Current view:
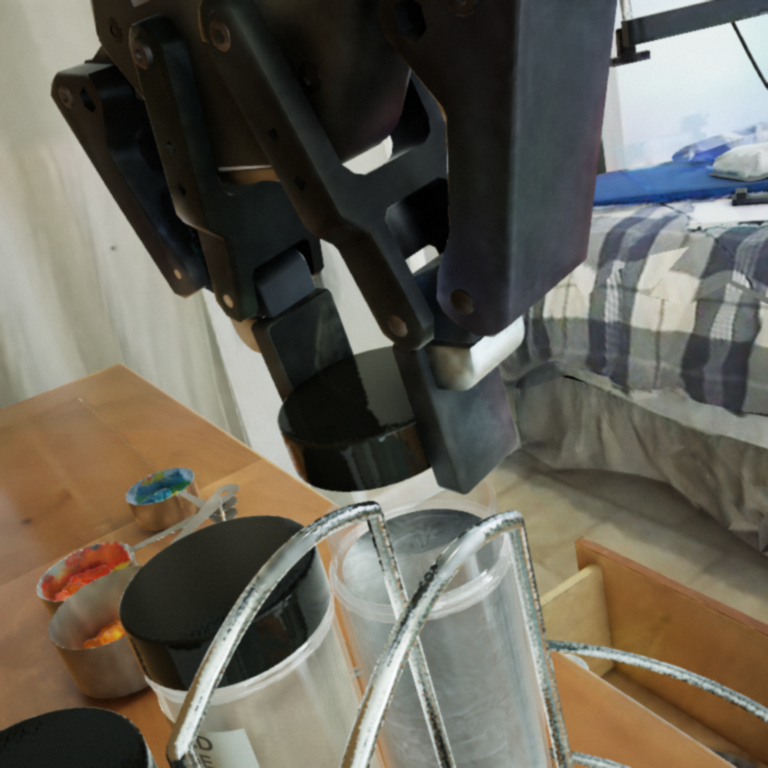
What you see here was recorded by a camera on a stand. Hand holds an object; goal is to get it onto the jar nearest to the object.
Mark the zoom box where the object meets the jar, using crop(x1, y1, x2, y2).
crop(270, 340, 650, 720)
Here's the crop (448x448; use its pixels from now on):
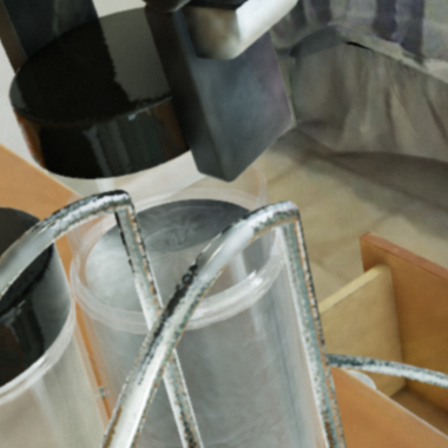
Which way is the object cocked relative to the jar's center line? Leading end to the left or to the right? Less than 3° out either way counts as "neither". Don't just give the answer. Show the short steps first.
Leading end at [131, 111]
10 mm back along its center line: [117, 69]
If it were straight, that would be at [120, 67]
The difference has a component of 3.5 px to the left
At about 5.06 px/mm, that's 3.5 / 5.06 = 0.7 mm
Its back end leans asin(0.7 / 10) = 4° that way, so its leading end points to the right
Answer: Right
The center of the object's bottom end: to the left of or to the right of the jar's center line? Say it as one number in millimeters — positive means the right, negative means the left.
-1.9
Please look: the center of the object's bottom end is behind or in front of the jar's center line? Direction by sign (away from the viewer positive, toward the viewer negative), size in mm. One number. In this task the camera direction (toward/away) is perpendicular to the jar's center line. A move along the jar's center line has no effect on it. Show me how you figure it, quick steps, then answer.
Leading end at [131, 111], jar at [163, 196]
Gap along the axis ≈ 12.6 mm
Pushed straight on, it lands at [145, 164]
Its miss has a component of 34.8 px away from the viewer
Scale that way ≈ 2.51 px/mm
Offset = 34.8 / 2.51 = 13.9 mm
Answer: +13.9
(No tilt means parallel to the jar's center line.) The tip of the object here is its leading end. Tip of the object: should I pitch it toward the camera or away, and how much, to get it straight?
Toward, 5°
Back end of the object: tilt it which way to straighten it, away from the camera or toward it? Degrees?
Away from the camera, 5°
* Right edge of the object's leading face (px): [236, 78]
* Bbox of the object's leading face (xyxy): [27, 53, 238, 180]
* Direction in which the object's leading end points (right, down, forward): [0.28, 0.85, 0.45]
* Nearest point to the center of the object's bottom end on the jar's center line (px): [149, 139]
